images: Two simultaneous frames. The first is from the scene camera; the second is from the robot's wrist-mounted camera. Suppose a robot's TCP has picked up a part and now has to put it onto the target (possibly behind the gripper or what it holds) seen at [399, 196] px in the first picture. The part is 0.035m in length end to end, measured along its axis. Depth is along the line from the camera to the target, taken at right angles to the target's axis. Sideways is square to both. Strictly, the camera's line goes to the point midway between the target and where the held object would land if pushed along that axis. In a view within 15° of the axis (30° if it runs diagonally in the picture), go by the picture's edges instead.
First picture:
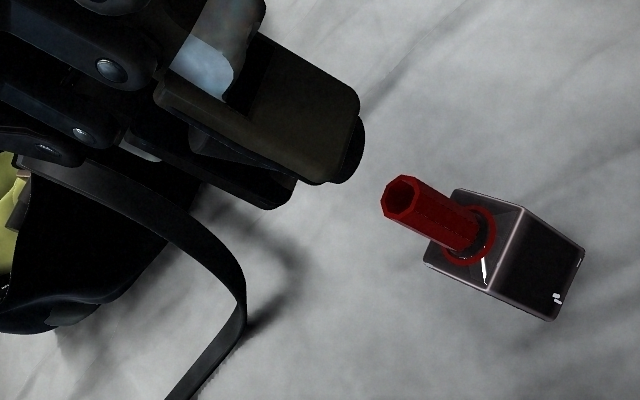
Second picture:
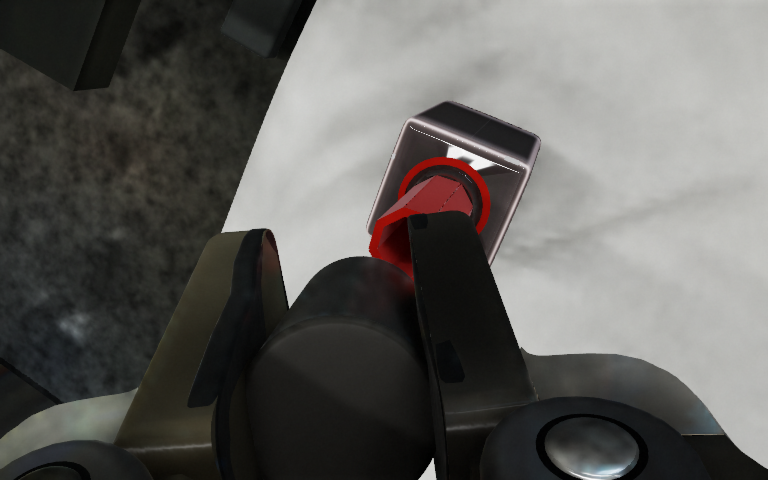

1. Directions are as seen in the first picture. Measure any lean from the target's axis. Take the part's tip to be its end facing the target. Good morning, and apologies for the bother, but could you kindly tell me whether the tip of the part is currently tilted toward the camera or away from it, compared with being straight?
Toward
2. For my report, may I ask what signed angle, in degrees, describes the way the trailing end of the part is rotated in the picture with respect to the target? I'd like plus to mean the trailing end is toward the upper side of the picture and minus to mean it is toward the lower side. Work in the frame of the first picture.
-13°
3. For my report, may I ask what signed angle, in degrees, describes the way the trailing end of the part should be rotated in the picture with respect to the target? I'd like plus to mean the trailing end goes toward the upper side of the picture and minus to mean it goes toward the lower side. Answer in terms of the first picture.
+13°
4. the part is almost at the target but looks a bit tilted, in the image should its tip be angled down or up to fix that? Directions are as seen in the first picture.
its tip should be angled down.
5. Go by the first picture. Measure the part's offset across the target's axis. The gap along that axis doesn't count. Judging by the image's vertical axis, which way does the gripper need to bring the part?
Down
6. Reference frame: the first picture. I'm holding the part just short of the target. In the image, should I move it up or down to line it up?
down
